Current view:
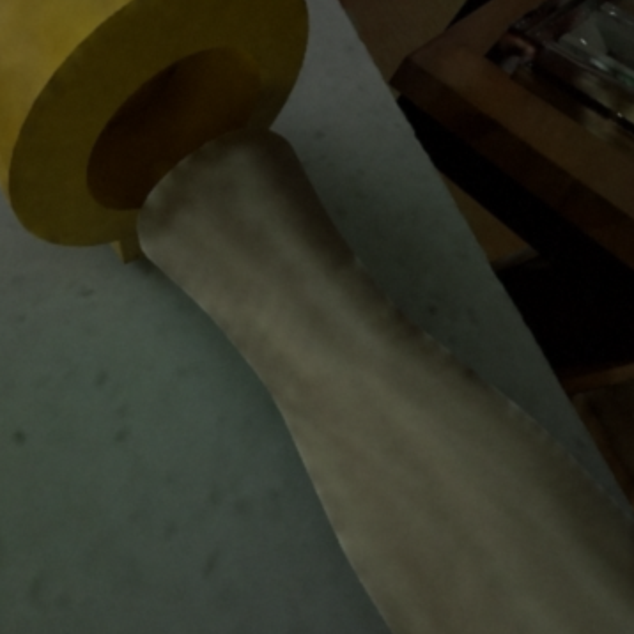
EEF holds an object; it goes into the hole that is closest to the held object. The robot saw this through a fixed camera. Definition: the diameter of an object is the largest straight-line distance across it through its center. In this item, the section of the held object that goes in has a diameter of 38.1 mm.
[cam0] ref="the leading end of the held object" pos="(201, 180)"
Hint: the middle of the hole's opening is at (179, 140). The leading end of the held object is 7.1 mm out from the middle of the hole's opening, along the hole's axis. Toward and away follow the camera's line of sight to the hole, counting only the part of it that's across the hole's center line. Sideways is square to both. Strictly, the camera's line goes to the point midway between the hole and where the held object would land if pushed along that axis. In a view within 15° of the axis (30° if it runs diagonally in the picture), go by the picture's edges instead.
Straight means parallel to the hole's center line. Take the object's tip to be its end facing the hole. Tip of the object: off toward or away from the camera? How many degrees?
Toward, 3°
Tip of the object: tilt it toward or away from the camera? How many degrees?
Away, 3°
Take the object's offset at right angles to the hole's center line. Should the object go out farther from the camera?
No
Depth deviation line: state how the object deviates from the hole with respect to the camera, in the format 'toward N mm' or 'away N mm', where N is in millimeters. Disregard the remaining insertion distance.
away 7.2 mm
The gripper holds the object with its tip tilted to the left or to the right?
The tip is tilted to the right.
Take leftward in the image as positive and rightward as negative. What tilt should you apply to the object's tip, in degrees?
2°
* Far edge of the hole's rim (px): (205, 171)
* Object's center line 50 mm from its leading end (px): (362, 389)
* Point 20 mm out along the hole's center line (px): (240, 210)
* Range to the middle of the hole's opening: 8.2 cm
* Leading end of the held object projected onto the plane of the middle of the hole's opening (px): (183, 158)
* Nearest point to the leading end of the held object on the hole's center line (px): (199, 163)
